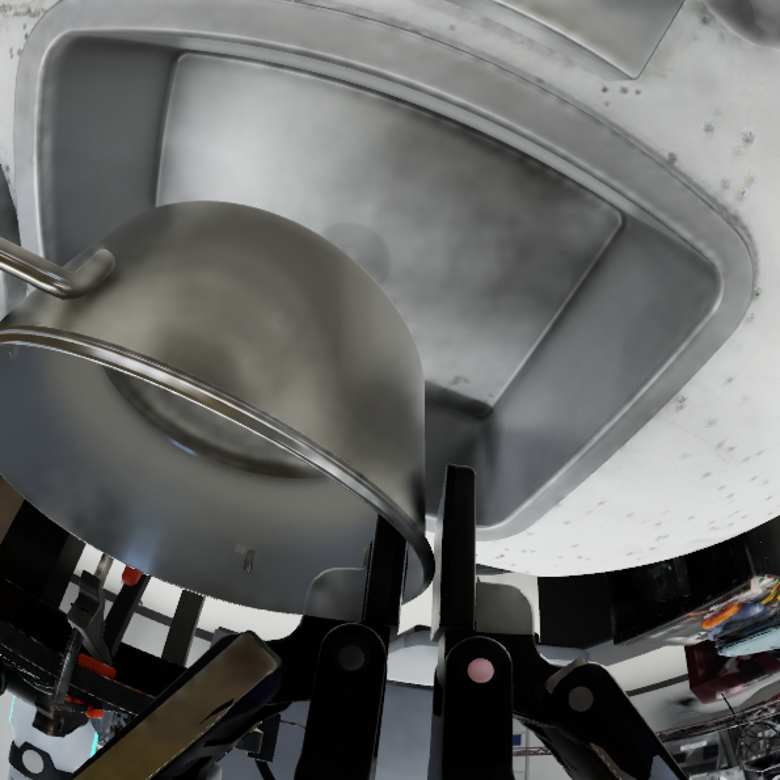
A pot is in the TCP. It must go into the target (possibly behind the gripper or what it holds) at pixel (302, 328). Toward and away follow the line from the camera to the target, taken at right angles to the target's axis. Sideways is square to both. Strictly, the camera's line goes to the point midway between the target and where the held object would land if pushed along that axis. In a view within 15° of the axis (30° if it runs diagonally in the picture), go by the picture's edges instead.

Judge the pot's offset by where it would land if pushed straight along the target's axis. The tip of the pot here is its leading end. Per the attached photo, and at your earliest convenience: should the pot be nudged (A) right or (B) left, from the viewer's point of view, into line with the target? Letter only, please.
A
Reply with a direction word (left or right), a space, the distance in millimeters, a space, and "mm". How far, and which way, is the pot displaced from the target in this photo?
left 11.5 mm
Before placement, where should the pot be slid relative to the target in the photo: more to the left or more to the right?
It should be slid more to the right.
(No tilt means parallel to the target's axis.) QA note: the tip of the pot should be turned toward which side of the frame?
Right
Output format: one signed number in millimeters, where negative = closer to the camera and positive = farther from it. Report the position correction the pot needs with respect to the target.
-16.3
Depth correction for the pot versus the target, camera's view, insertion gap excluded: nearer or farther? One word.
nearer
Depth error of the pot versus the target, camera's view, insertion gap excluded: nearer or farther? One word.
farther
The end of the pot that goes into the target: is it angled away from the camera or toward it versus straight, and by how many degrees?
Toward the camera, 4°
